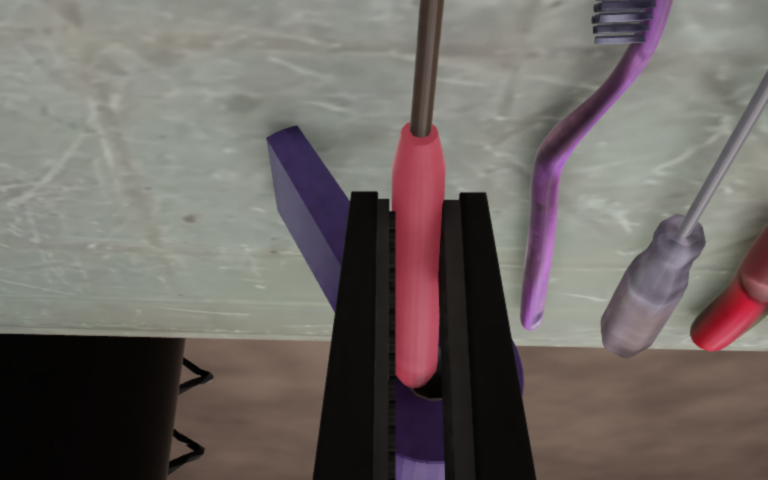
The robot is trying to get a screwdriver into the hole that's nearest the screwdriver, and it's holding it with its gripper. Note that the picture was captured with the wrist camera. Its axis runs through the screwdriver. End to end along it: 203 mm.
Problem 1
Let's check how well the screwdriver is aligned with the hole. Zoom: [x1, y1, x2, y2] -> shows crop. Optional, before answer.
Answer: [340, 260, 530, 450]
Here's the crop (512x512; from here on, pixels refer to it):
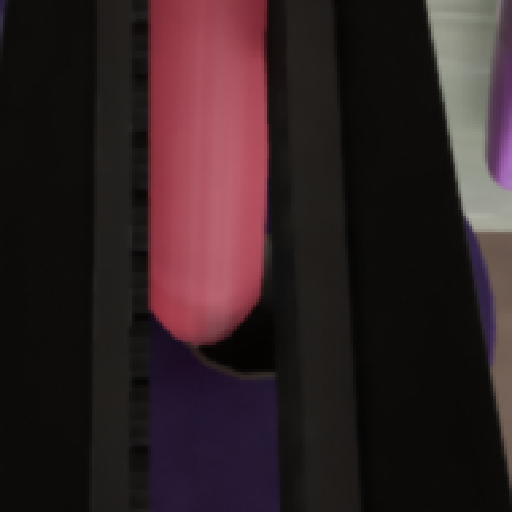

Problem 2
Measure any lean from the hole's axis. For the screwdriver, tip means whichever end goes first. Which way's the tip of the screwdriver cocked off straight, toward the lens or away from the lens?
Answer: Toward

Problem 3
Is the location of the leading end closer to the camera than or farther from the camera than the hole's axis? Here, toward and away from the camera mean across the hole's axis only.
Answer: Closer

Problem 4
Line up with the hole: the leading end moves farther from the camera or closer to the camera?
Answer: Farther

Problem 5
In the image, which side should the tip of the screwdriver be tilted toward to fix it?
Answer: Left

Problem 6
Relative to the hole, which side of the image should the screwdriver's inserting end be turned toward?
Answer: Left
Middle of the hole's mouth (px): (251, 304)
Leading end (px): (199, 308)
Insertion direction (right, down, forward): [-0.02, 0.51, 0.86]
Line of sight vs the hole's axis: 22°
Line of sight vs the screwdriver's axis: 32°
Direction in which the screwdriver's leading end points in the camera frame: [-0.01, 0.65, 0.76]
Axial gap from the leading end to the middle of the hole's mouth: 2.0 mm
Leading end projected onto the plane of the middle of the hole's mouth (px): (198, 317)
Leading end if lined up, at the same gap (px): (252, 295)
